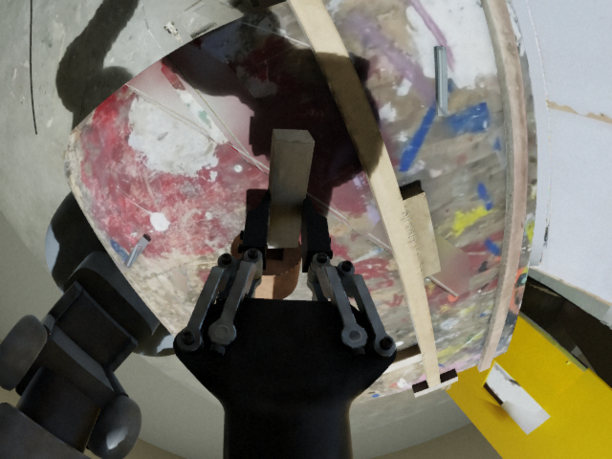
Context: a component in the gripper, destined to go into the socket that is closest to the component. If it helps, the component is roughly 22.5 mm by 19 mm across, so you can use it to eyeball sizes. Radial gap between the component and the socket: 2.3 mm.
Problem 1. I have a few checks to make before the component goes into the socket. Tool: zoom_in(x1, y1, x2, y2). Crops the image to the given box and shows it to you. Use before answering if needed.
zoom_in(210, 130, 360, 280)
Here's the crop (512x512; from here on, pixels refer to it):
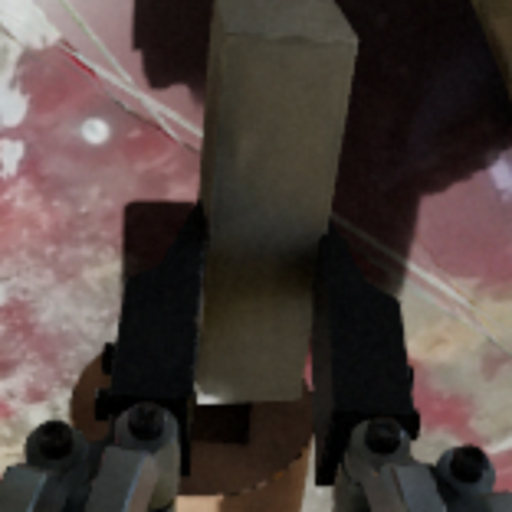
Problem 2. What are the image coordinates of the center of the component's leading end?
(243, 373)
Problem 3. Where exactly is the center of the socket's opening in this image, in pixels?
(193, 403)
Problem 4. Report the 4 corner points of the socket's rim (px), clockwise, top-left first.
(142, 363), (254, 374), (248, 445), (127, 434)
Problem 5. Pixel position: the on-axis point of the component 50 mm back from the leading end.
(264, 180)
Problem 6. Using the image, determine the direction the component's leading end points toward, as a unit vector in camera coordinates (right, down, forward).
[-0.13, 0.76, 0.64]
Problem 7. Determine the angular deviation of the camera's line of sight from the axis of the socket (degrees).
45°
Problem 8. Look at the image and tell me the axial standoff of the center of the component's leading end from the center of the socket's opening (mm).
12 mm
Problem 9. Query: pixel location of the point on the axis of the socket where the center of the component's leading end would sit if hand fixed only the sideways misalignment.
(194, 366)
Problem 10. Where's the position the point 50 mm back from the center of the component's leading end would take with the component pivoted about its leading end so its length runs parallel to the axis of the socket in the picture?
(260, 182)
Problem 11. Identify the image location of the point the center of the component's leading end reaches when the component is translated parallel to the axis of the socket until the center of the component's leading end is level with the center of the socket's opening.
(240, 409)
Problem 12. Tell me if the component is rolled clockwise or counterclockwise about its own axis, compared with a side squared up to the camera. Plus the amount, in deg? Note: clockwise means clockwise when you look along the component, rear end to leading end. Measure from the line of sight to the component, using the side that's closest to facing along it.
counterclockwise, 12°
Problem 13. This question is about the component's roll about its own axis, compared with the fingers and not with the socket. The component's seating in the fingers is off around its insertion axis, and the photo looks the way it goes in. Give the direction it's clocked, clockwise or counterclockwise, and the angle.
counterclockwise, 9°
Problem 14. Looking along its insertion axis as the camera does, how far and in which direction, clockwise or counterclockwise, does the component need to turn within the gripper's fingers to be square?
It needs to turn 9° clockwise in the fingers.
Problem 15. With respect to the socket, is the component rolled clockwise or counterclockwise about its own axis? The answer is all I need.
counterclockwise
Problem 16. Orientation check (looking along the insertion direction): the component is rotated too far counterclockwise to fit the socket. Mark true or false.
True
